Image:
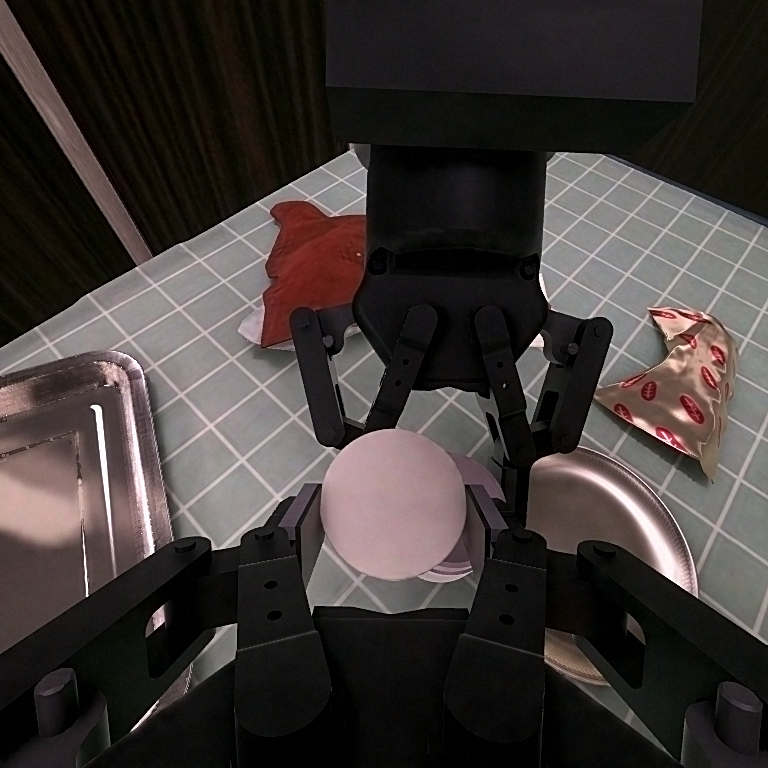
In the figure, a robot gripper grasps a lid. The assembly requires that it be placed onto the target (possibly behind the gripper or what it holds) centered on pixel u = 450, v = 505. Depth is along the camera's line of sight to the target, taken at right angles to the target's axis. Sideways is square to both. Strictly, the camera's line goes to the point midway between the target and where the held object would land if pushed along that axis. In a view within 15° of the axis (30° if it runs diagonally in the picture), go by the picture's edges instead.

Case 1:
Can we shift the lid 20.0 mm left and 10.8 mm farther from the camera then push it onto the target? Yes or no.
No. That move goes the wrong way. Tilt the lid's tail end 5.8° farther from the camera, pivoting on its lower end. Shift the lid 20.0 mm right and 10.8 mm farther from the camera. Then push it straight on.
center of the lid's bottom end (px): (393, 503)
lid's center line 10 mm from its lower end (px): (392, 498)
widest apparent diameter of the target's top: 121 px
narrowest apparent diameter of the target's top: 110 px
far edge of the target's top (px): (470, 456)
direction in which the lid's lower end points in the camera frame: [0.03, 0.45, 0.89]
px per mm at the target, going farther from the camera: 2.5
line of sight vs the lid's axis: 10.1°
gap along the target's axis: 4.3 mm
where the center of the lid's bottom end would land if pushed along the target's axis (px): (392, 506)
